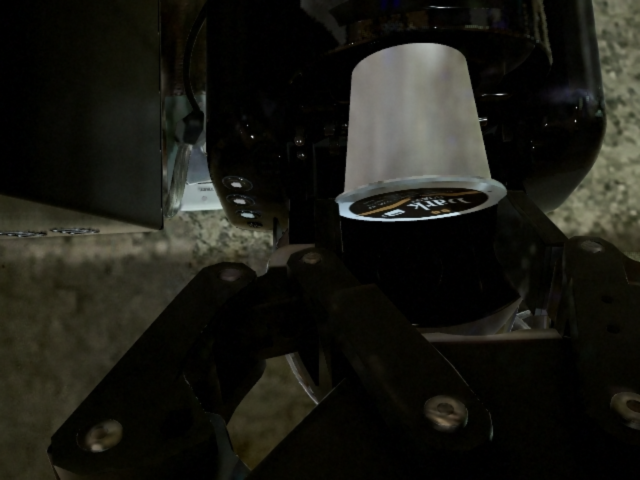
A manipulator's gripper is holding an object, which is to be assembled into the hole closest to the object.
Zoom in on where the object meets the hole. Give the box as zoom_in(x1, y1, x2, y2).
zoom_in(200, 0, 580, 380)
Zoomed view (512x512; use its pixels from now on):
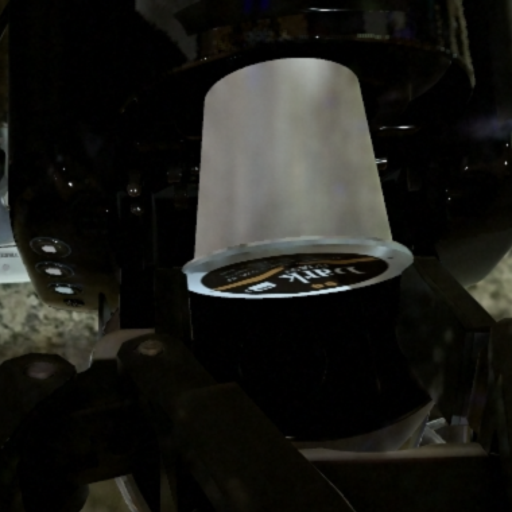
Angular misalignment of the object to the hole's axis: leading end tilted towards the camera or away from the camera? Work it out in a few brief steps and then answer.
Leading end at x=280, y=97
30 mm back along its center line: x=289, y=220
If it were straight, that would be at x=288, y=222
The difference has a component of 2.2 px towards the camera
At about 0.86 px/mm, that's 2.2 / 0.86 = 2.6 mm
Its tail end leans asin(2.6 / 30) = 5° that way, so its leading end points away from the camera
So: away
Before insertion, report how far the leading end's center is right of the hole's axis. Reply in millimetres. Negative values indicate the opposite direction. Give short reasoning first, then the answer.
Leading end at x=280, y=97, hole at x=289, y=120
Gap along the axis ≈ 4.3 mm
Pushed straight in, it lands at x=279, y=79
Its miss has a component of 8.0 px left
Scale that way ≈ 3.98 px/mm
Offset = 8.0 / 3.98 = 2.0 mm
So: -2.0
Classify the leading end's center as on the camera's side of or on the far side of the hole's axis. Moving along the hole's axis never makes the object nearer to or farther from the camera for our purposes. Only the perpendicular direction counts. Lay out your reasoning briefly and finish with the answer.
Leading end at x=280, y=97, hole at x=289, y=120
Gap along the axis ≈ 4.3 mm
Pushed straight in, it lands at x=279, y=79
Its miss has a component of 41.6 px towards the camera
Scale that way ≈ 1.41 px/mm
Offset = 41.6 / 1.41 = 29.5 mm
So: camera's side
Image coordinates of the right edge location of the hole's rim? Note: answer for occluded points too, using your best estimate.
x=378, y=110
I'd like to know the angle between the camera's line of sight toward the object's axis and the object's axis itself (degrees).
64°
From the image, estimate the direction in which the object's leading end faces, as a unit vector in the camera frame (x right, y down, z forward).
[-0.04, -0.99, 0.16]
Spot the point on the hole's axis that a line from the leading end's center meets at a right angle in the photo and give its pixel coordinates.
x=290, y=135
